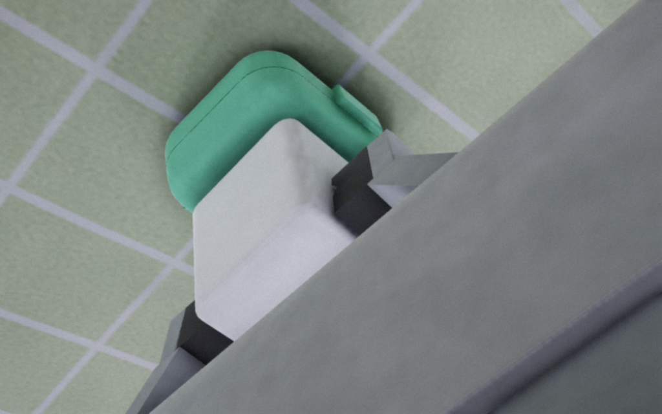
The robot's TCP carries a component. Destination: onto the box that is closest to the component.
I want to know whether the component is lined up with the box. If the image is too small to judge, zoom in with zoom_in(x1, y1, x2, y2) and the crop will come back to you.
zoom_in(60, 20, 450, 410)
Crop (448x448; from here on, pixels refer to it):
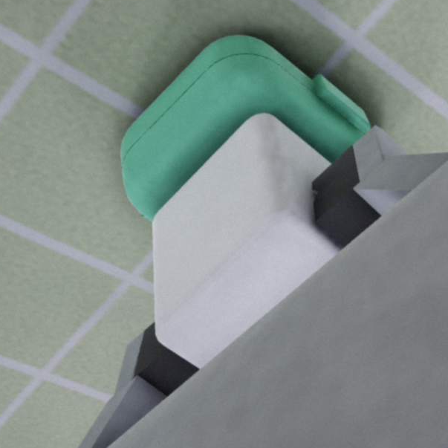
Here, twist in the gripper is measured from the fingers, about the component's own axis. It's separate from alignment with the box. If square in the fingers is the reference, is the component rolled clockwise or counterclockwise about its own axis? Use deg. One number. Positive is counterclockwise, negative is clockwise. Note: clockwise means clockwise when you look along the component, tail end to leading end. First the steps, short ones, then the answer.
Across its leading end, its midline runs from (207,267) to (324,155)
Square in the fingers, that would run from (205,266) to (326,157)
So it's rolled about 2° counterclockwise
So: 2
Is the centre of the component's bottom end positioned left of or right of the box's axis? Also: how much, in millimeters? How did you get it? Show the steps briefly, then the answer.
Leading end at (264,213), box at (273,204)
Gap along the axis ≈ 5.3 mm
Pushed straight on, it lands at (260,196)
Its miss has a component of 11.3 px left
Scale that way ≈ 5.03 px/mm
Offset = 11.3 / 5.03 = 2.2 mm
So: left, 2.2 mm
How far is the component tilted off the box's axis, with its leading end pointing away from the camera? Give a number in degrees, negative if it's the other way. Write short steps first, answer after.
Leading end at (264,213)
20 mm back along its center line: (274,274)
If it were straight, that would be at (281,284)
The difference has a component of 10.4 px closer to the camera
At about 4.14 px/mm, that's 10.4 / 4.14 = 2.5 mm
Its tail end leans asin(2.5 / 20) = 7° that way, so its leading end points farther from the camera
So: 7
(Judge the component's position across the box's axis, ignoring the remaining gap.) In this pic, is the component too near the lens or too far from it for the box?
Too near
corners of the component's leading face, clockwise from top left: (260,102), (382,203), (267,307), (142,223)
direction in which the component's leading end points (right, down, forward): [-0.13, -0.53, 0.84]
